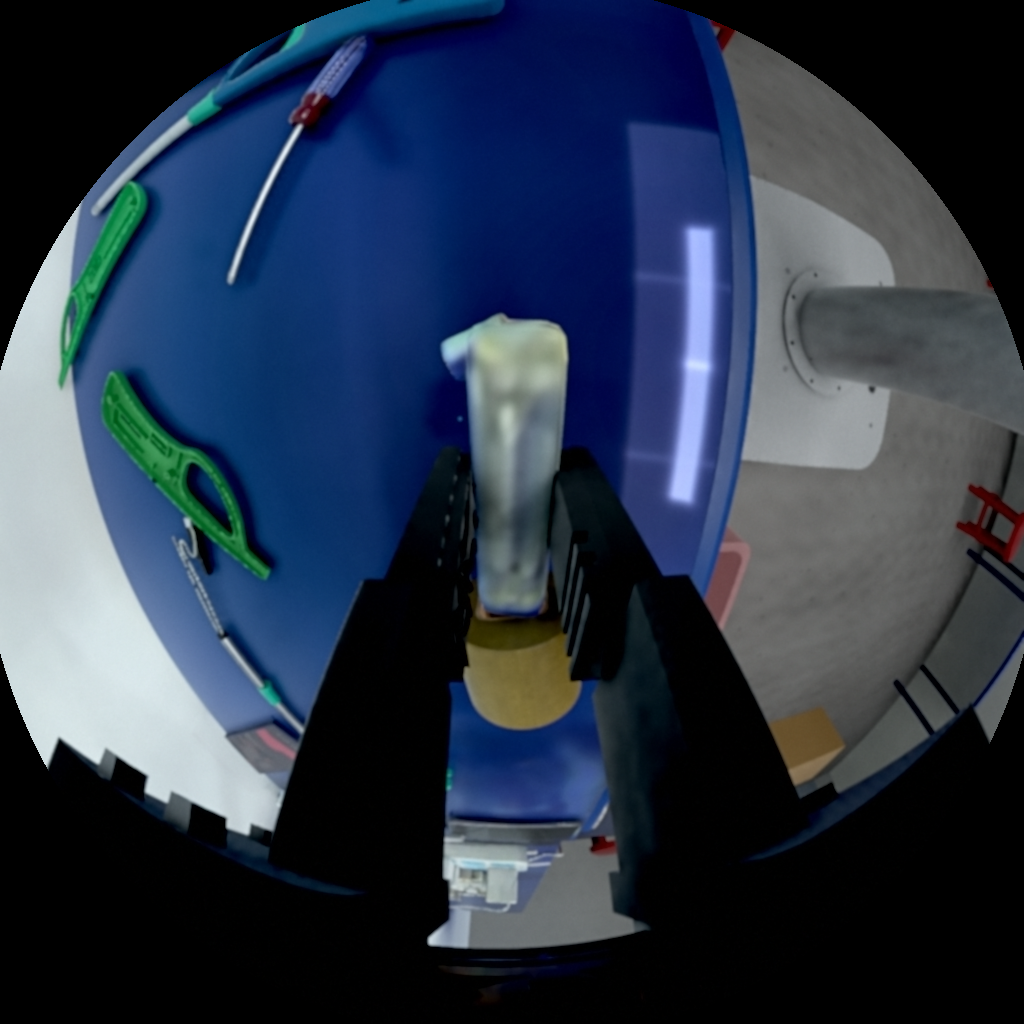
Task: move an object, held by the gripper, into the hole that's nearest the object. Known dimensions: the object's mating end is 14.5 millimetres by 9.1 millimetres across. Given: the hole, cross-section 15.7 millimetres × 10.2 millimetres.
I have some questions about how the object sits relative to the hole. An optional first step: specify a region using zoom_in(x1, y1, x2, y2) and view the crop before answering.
zoom_in(440, 370, 720, 650)
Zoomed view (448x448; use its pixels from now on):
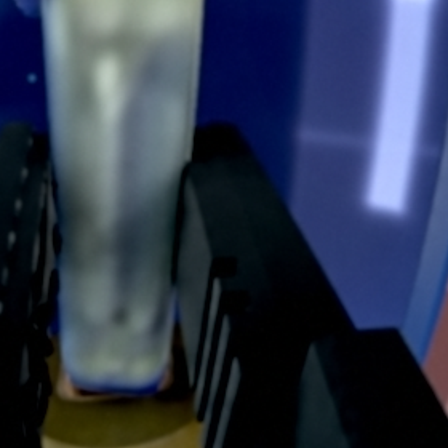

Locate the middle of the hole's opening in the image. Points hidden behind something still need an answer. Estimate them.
(115, 372)

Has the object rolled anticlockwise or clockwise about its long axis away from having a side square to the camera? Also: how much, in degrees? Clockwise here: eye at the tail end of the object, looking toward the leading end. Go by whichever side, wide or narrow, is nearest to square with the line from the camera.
Clockwise, 7°

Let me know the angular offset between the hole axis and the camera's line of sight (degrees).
52°

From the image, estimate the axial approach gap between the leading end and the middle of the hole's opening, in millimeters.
1.4 mm

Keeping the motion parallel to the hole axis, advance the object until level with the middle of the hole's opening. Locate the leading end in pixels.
(117, 383)

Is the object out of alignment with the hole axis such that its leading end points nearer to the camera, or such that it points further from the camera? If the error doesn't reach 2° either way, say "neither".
Further

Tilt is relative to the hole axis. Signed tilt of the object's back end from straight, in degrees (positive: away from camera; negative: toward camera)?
-13°

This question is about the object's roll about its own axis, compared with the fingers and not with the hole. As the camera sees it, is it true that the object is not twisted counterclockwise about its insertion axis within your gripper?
Yes

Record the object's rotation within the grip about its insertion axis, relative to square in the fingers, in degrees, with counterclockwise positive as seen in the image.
-9°

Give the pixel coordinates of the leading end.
(116, 375)

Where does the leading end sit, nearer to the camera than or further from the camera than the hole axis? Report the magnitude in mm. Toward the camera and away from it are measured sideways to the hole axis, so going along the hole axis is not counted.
Nearer, 2.5 mm

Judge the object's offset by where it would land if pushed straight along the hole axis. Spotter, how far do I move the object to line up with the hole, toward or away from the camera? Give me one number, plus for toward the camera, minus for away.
-2.5 mm

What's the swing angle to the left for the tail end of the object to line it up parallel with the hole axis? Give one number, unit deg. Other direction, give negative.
6

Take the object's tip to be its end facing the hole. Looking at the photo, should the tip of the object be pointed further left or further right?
It should be pointed further right.

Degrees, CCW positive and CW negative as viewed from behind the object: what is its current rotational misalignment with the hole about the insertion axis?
-8°

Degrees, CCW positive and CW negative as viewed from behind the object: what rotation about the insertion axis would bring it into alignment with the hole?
8°

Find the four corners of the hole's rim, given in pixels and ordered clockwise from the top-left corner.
(67, 357), (164, 348), (169, 389), (62, 398)

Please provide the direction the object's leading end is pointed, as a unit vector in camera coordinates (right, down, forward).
[-0.01, 0.80, 0.59]

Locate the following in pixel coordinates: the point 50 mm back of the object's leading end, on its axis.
(120, 38)
